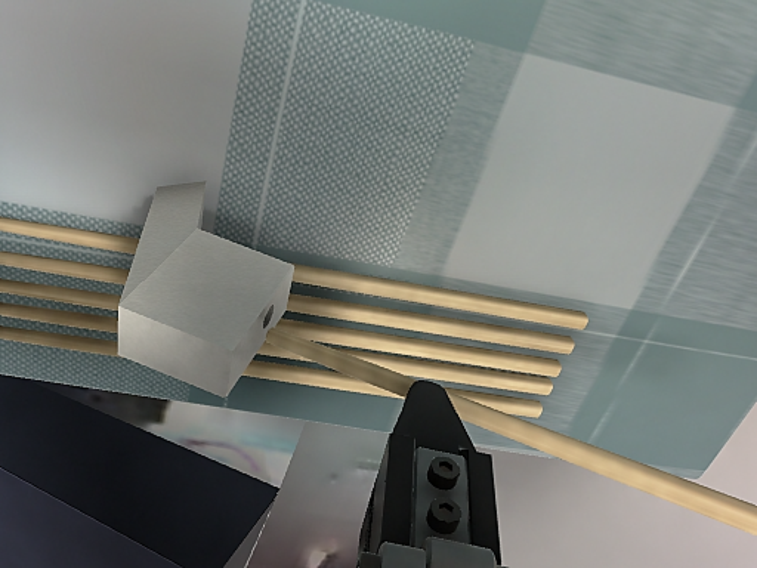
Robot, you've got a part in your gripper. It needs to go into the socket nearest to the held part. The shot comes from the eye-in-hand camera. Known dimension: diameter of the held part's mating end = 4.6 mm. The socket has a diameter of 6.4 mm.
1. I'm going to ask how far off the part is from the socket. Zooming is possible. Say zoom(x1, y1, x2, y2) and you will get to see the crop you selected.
zoom(230, 250, 400, 420)
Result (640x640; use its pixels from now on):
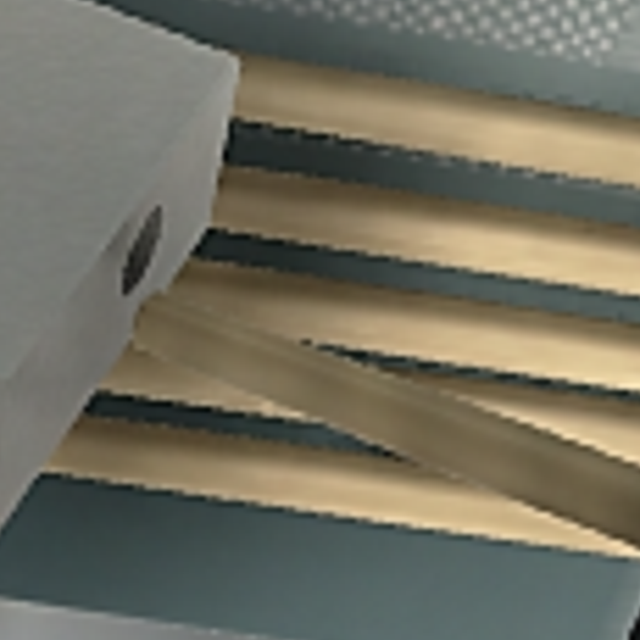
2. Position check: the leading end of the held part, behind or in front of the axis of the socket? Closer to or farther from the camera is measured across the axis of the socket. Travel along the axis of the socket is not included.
In front
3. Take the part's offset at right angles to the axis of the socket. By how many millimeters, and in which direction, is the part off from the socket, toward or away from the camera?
3 mm toward the camera
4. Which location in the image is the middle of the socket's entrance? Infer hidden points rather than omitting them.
(142, 251)
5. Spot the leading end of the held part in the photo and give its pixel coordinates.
(139, 316)
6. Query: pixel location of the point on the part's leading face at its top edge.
(151, 287)
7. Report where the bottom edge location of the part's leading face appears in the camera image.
(128, 345)
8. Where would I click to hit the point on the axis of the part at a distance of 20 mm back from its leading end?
(417, 422)
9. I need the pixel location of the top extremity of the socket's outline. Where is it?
(160, 206)
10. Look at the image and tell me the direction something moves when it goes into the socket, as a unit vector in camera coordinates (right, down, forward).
[-0.93, -0.35, 0.10]
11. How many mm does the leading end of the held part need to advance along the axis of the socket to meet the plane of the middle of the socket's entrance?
2 mm
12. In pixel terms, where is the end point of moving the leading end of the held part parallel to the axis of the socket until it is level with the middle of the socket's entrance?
(110, 305)
